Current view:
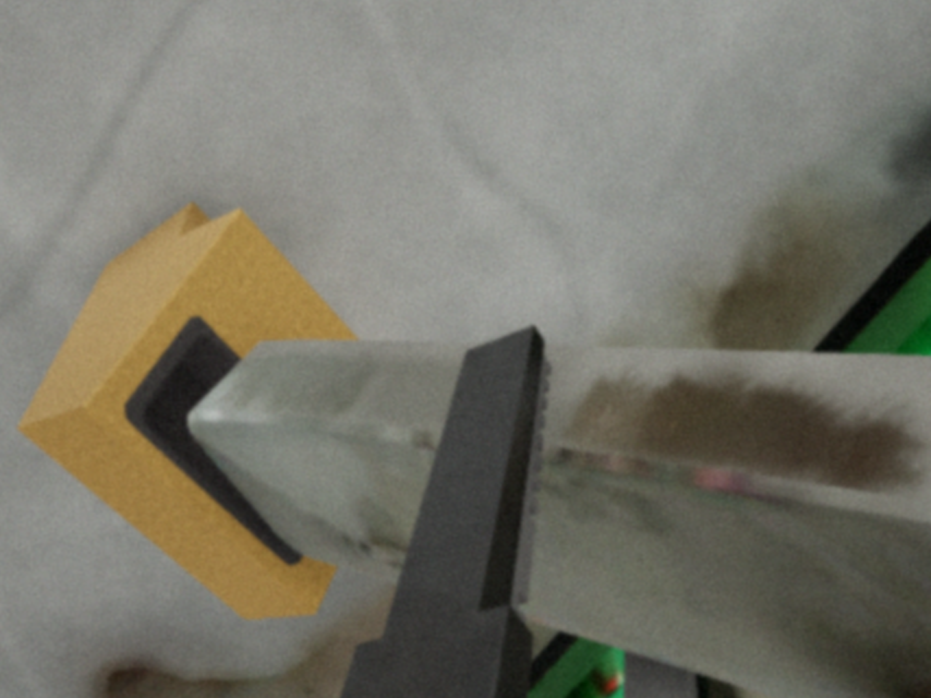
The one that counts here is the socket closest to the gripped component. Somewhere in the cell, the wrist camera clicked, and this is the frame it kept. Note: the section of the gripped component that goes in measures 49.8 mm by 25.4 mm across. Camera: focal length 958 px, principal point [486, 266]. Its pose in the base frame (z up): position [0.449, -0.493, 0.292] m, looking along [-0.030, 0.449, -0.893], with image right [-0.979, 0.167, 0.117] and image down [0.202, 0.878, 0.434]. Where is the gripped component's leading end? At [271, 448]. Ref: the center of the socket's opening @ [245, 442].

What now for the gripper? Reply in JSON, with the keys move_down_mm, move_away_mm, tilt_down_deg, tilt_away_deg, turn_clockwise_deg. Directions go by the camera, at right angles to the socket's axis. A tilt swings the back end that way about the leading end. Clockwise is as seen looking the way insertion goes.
{"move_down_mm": -2.7, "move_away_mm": 2.6, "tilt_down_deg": -12, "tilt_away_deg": 9, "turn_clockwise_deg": -5}

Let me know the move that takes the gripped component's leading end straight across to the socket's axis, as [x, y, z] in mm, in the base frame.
[-1.6, -1.1, -3.3]

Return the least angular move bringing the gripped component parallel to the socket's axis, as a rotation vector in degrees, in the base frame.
[8, -13, 3]

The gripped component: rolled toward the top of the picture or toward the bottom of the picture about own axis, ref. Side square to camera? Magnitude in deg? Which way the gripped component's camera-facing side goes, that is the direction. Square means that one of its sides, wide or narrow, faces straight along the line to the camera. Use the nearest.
up, 35°

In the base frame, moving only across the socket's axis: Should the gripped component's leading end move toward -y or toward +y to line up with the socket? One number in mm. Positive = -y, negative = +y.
+1

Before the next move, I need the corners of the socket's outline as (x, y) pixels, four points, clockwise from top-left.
[201, 329], [335, 463], [287, 554], [136, 417]

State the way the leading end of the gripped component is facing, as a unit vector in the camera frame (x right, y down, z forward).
[-0.69, 0.04, 0.72]

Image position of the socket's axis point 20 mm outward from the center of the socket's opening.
[297, 429]

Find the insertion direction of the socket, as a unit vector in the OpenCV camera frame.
[-0.77, 0.26, 0.59]

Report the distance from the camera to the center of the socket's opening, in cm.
25.1 cm

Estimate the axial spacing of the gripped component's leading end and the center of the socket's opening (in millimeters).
13 mm

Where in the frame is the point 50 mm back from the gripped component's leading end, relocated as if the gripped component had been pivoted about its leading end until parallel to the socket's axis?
[423, 412]

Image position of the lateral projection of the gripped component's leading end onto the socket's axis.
[277, 434]

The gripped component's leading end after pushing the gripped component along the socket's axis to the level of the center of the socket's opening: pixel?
[238, 455]

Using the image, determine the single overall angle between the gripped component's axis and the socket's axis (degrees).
15°
